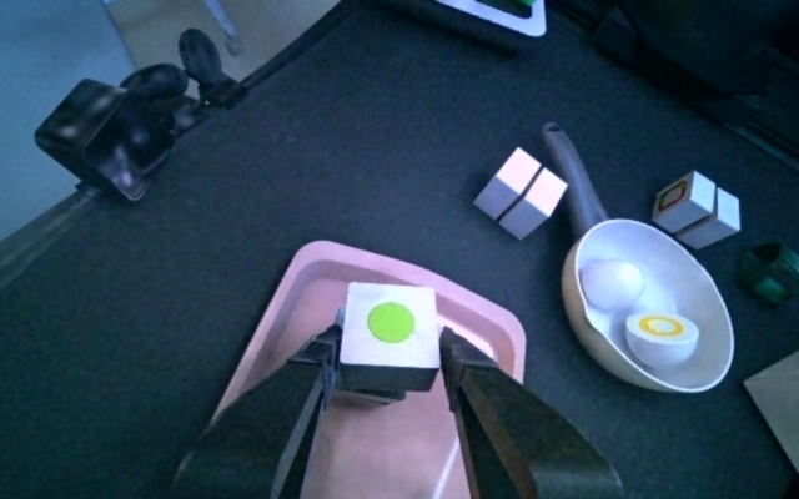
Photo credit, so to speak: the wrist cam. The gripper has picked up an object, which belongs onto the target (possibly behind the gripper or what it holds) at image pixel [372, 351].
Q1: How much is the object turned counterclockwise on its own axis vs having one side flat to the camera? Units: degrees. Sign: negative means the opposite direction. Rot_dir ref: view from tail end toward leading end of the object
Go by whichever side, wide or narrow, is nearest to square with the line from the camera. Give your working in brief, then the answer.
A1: Across its leading end, its midline runs from (344, 346) to (429, 351)
Square to the camera, that would run from (344, 342) to (429, 355)
So it's rolled about 7° counterclockwise
So: 7

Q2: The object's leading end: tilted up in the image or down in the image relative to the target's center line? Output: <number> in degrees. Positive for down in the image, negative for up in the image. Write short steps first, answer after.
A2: Leading end at (386, 349)
20 mm back along its center line: (391, 323)
If it were straight, that would be at (399, 338)
The difference has a component of 15.7 px up in the image
At about 2.56 px/mm, that's 15.7 / 2.56 = 6.1 mm
Its tail end leans asin(6.1 / 20) = 18° that way, so its leading end points down in the image
So: 18

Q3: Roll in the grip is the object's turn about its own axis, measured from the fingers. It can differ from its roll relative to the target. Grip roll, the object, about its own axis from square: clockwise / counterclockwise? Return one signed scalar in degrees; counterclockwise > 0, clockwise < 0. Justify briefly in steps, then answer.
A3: Across its leading end, its midline runs from (344, 346) to (429, 351)
Square in the fingers, that would run from (344, 346) to (429, 351)
So it's rolled about 0°
So: 0

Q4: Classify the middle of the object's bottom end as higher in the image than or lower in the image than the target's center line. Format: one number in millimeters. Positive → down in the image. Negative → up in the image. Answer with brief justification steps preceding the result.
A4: Leading end at (386, 349), target at (372, 351)
Gap along the axis ≈ 11.7 mm
Pushed straight on, it lands at (380, 354)
Its miss has a component of 1.9 px down in the image
Scale that way ≈ 2.23 px/mm
Offset = 1.9 / 2.23 = 0.9 mm
So: 0.9

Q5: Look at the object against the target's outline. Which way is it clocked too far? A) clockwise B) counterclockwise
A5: B

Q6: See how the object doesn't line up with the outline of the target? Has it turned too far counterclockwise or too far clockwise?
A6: counterclockwise

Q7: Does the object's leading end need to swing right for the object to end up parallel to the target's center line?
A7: no

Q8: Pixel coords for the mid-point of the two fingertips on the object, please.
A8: (389, 332)

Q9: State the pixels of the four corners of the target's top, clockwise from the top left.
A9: (339, 304), (415, 320), (406, 401), (322, 387)

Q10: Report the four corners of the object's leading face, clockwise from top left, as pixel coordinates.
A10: (348, 310), (427, 315), (431, 393), (339, 388)

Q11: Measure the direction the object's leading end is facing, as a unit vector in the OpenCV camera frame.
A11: [-0.11, 0.69, 0.72]

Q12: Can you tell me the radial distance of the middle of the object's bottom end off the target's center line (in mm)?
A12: 4.2
